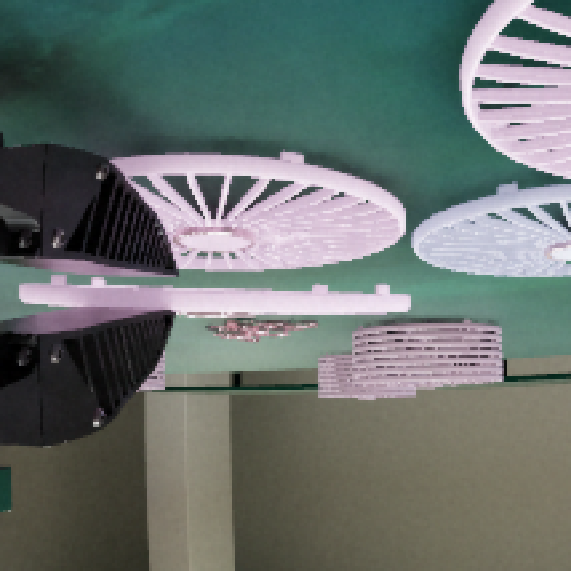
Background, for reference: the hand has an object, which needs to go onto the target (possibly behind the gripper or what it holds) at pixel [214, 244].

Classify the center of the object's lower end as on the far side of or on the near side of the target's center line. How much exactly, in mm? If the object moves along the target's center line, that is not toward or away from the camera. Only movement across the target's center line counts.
Hard to tell from this view: somewhere between 18 mm to the near side and 0 mm. A closer look or another angle would help.

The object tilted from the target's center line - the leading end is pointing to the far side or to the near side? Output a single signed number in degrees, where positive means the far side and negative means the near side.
-10

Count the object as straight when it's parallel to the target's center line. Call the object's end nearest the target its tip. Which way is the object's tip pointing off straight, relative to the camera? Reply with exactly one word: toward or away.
toward

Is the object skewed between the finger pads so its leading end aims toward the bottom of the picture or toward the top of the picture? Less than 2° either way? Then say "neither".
up
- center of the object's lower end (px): (215, 281)
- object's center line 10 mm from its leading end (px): (214, 308)
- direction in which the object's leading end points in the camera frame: [0.03, -1.00, 0.01]
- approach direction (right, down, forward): [-0.02, -0.99, 0.17]
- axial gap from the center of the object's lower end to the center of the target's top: 14 mm
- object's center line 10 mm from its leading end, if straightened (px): (214, 308)
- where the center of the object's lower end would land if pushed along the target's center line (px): (216, 242)
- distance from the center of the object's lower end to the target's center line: 3 mm
